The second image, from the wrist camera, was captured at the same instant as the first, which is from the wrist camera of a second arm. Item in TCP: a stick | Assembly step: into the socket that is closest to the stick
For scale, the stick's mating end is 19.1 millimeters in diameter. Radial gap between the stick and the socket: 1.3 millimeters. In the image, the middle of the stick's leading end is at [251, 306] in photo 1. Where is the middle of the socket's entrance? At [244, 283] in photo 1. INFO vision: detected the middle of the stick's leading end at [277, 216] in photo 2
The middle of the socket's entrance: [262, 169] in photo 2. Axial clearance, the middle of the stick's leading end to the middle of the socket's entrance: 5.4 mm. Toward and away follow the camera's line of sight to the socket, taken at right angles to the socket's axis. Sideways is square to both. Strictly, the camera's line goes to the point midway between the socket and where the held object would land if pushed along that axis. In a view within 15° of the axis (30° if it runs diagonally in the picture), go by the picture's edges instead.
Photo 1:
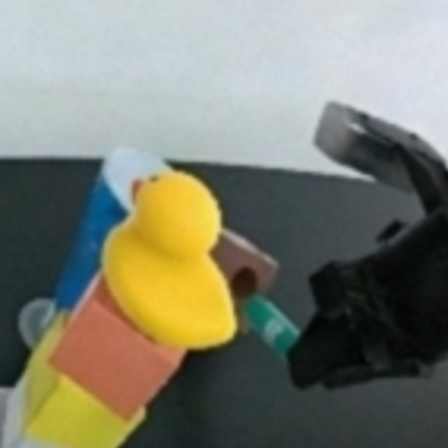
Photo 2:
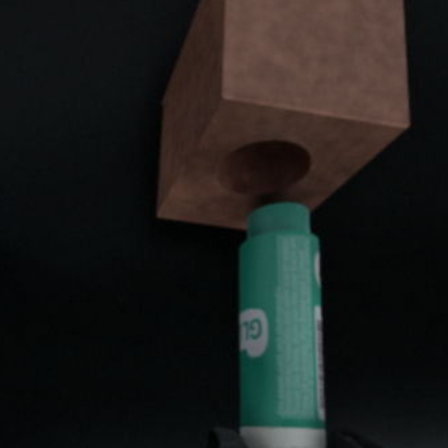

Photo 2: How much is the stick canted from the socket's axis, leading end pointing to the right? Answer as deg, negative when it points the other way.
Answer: -1
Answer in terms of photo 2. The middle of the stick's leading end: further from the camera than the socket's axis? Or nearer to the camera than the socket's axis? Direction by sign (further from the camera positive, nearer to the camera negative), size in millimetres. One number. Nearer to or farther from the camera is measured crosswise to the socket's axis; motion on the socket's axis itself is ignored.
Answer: +13.3
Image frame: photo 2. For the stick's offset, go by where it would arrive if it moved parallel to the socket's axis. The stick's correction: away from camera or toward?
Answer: Toward the camera.
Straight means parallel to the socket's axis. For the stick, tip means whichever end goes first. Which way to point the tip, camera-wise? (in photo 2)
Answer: Away from the camera.
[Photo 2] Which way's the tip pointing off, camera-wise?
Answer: Toward the camera.
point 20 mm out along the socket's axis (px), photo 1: [261, 298]
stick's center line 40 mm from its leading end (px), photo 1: [288, 342]
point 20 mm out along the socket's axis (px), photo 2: [260, 246]
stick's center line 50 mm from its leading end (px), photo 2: [280, 406]
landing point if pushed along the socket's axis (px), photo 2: [277, 197]
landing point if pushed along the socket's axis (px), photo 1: [247, 302]
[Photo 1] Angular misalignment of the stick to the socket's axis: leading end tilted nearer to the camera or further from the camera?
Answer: nearer
